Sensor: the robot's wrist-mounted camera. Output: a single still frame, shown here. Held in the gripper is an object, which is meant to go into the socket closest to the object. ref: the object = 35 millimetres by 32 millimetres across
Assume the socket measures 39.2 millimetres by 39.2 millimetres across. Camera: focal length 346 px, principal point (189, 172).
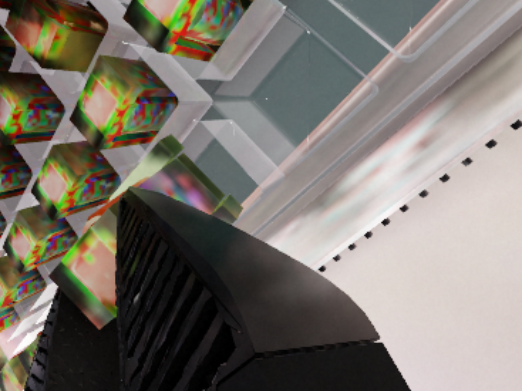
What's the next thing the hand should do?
Tilt the object's rear end 12° toward the top of the picture and 6° further from the camera, pivoting on its leading end. Twist it 4° anticlockwise, as seen from its rear end. Then push it straight in.

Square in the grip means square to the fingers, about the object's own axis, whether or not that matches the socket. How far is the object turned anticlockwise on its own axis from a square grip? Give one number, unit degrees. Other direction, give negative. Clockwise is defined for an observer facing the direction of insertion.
-5

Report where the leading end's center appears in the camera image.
(184, 193)

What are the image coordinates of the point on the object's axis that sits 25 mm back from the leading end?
(153, 223)

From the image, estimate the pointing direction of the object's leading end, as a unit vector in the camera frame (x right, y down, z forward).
[0.36, -0.33, 0.87]

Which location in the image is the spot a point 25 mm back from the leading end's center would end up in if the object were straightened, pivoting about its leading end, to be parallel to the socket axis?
(140, 210)

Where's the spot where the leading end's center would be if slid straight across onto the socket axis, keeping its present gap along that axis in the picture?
(183, 193)

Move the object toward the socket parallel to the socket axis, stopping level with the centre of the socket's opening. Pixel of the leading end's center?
(198, 187)
